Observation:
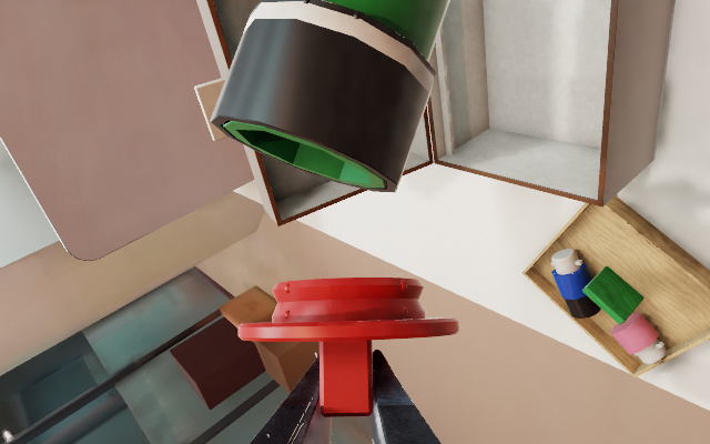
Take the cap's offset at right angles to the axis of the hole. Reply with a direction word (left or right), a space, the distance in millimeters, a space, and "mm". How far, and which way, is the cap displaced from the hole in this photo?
right 23.9 mm
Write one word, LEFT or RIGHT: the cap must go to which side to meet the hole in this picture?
LEFT
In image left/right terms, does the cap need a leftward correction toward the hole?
Yes
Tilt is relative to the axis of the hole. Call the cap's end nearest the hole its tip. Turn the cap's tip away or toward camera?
toward
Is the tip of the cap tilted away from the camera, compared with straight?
Yes
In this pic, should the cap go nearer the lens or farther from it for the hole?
Farther
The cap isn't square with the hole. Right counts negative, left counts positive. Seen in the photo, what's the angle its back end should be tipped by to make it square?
20.2°
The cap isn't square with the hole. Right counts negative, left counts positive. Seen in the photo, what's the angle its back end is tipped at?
-20.2°
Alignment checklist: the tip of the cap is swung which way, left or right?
left
